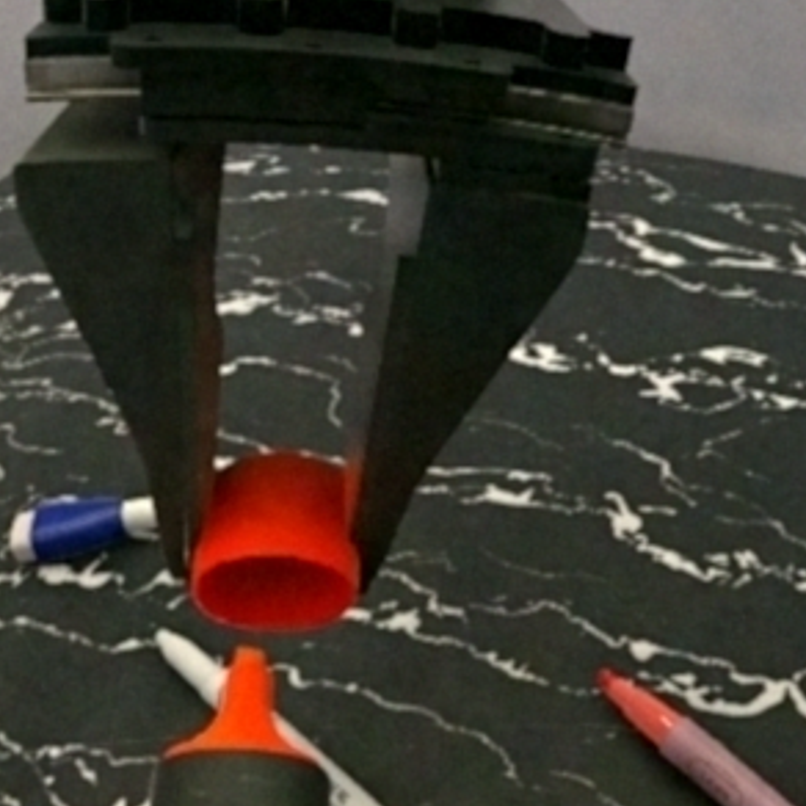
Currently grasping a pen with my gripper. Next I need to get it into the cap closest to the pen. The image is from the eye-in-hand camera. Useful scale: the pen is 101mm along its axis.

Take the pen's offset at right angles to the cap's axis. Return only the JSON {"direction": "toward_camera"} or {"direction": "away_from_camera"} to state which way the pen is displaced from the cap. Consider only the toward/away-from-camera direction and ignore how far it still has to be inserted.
{"direction": "away_from_camera"}
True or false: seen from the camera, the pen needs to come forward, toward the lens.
True
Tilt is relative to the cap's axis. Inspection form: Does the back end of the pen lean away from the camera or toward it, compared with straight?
The back end leans 5° away from the camera.
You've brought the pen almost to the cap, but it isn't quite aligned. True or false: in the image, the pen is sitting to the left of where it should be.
True
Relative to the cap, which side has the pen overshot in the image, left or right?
Left
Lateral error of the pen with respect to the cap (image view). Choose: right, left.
Left
